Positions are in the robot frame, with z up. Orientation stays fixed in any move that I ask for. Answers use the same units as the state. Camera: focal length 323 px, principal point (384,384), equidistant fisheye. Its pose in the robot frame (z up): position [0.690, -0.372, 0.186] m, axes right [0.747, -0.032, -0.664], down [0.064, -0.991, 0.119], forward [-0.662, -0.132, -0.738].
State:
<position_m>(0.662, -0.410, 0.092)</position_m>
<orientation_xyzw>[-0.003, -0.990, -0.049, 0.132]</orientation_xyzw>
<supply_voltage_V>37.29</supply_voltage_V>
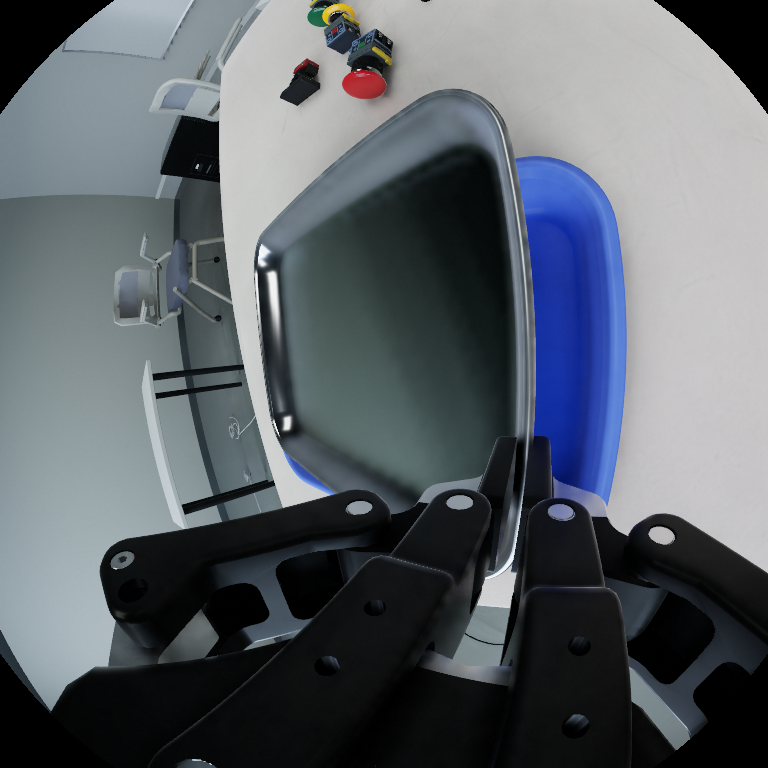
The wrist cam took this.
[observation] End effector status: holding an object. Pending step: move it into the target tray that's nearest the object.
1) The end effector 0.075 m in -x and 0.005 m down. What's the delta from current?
(-0.075, 0.000, -0.005)
